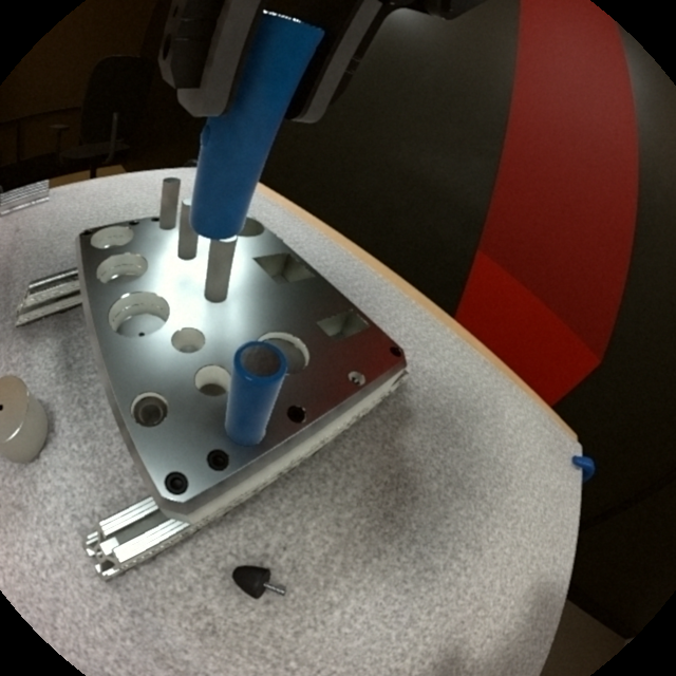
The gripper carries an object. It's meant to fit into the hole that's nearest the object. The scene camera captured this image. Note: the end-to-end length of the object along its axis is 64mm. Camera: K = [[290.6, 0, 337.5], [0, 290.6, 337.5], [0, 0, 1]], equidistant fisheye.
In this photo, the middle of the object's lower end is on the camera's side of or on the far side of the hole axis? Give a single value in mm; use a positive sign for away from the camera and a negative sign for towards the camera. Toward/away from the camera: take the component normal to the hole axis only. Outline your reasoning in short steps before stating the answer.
Leading end at (216, 222), hole at (213, 379)
Gap along the axis ≈ 80.1 mm
Pushed straight in, it lands at (203, 373)
Its miss has a component of 5.6 px away from the camera
Scale that way ≈ 1.64 px/mm
Offset = 5.6 / 1.64 = 3.4 mm
So: 3.4

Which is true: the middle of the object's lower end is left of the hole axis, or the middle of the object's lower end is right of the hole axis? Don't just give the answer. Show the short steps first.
Leading end at (216, 222), hole at (213, 379)
Gap along the axis ≈ 80.1 mm
Pushed straight in, it lands at (203, 373)
Its miss has a component of 9.9 px left
Scale that way ≈ 1.96 px/mm
Offset = 9.9 / 1.96 = 5.1 mm
So: Left

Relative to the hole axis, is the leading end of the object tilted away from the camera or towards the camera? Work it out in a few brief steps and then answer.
If it were straight, the object would be seen about 65° from end-on
It's seen about 50° from end-on
Its back end leans 65 - 50 = 15° towards the camera, so its leading end points away from the camera
So: Away

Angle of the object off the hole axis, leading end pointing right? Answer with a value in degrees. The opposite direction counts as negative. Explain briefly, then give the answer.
Leading end at (216, 222)
50 mm back along its center line: (263, 68)
If it were straight, that would be at (257, 65)
The difference has a component of 8.0 px right
At about 3.97 px/mm, that's 8.0 / 3.97 = 2.0 mm
Its back end leans asin(2.0 / 50) = 2° that way, so its leading end points left
So: -2

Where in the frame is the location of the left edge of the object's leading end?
(189, 218)

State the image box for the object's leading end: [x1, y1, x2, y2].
[188, 205, 243, 241]

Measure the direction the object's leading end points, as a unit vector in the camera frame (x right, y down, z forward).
[-0.44, 0.47, 0.77]

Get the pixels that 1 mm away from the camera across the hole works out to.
1.7
